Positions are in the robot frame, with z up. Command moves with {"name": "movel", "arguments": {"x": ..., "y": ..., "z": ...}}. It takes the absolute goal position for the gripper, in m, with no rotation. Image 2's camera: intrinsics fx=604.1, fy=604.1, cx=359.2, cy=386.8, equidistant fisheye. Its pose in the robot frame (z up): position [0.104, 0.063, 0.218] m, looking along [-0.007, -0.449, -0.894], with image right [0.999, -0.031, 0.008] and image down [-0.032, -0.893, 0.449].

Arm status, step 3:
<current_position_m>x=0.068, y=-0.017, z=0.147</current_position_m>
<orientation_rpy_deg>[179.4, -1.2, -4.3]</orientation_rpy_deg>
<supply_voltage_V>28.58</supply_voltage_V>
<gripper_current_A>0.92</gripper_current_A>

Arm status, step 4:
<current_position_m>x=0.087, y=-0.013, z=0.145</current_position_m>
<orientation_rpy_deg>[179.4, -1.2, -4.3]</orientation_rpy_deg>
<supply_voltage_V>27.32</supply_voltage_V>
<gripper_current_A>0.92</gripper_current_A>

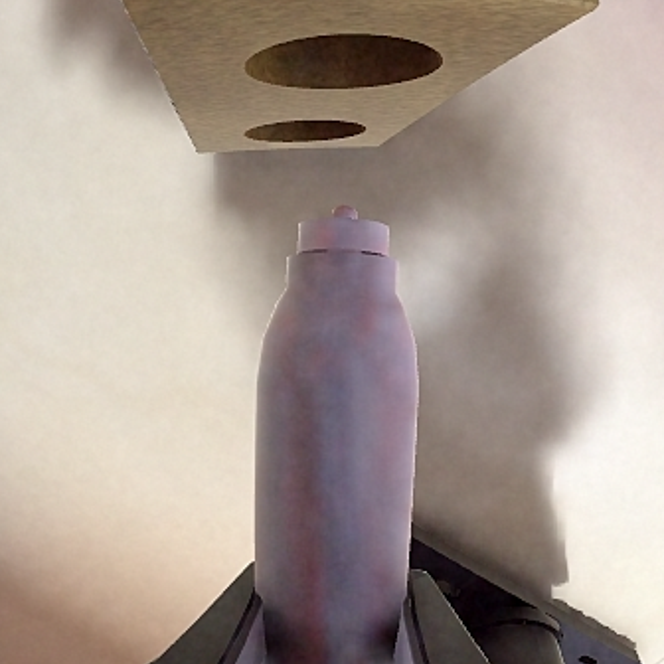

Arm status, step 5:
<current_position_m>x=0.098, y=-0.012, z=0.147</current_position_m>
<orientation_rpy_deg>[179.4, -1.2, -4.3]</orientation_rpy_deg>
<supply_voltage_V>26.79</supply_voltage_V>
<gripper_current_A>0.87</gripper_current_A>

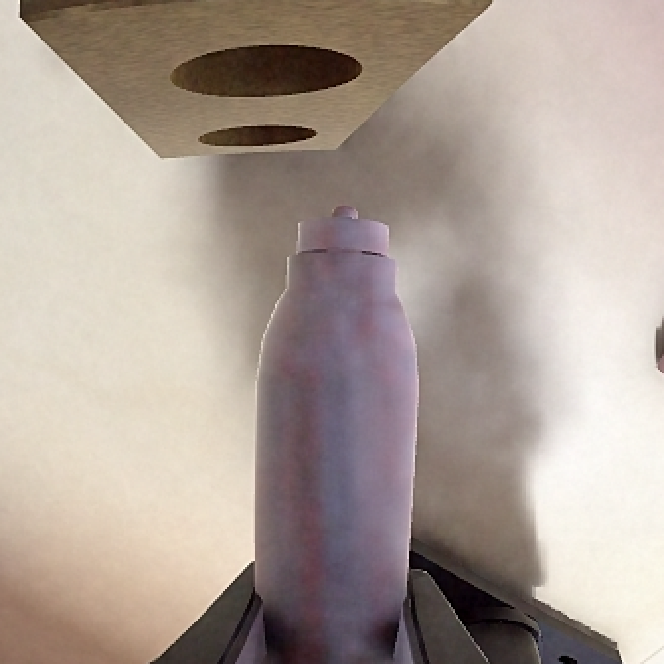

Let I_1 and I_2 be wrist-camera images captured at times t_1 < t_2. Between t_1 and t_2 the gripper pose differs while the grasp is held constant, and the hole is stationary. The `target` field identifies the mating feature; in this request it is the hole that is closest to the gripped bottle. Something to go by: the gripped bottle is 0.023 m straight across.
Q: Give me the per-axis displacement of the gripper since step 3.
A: x=0.030, y=0.005, z=0.000
